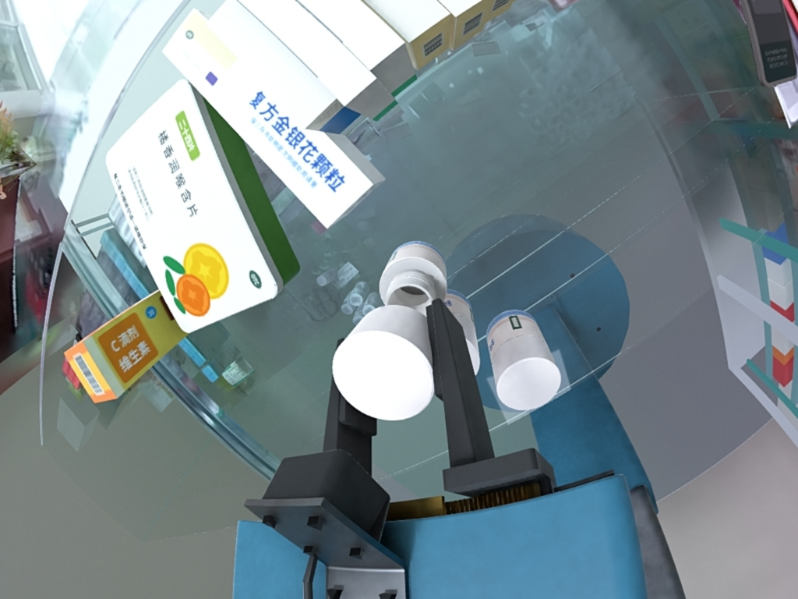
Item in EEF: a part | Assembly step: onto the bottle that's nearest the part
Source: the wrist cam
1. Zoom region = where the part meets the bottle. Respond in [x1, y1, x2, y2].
[340, 280, 490, 430]
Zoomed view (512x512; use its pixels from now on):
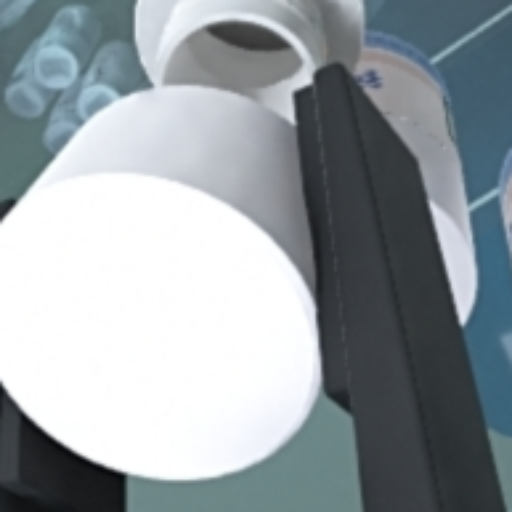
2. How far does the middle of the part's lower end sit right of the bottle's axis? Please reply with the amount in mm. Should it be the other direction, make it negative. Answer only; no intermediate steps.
-0.7
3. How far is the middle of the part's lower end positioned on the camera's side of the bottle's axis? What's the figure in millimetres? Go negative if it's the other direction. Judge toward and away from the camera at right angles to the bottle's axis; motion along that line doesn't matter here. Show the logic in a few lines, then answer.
Leading end at [199, 230], bottle at [236, 89]
Gap along the axis ≈ 37.6 mm
Pushed straight on, it lands at [228, 104]
Its miss has a component of 16.5 px away from the camera
Scale that way ≈ 5.77 px/mm
Offset = 16.5 / 5.77 = 2.9 mm
Answer: -2.9
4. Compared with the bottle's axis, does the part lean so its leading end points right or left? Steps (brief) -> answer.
Leading end at [199, 230]
20 mm back along its center line: [157, 312]
If it were straight, that would be at [178, 322]
The difference has a component of 23.1 px left
At about 8.74 px/mm, that's 23.1 / 8.74 = 2.6 mm
Its back end leans asin(2.6 / 20) = 7° that way, so its leading end points right
Answer: Right
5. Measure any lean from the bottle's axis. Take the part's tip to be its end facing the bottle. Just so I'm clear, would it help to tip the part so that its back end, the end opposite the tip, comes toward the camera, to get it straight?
No
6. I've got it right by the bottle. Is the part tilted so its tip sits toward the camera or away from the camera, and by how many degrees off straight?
Tip away from the camera, 2°
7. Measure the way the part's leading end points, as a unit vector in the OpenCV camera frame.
[0.24, -0.34, 0.91]
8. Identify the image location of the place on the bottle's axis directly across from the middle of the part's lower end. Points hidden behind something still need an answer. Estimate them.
[209, 213]
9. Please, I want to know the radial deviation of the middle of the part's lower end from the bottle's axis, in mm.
2.9
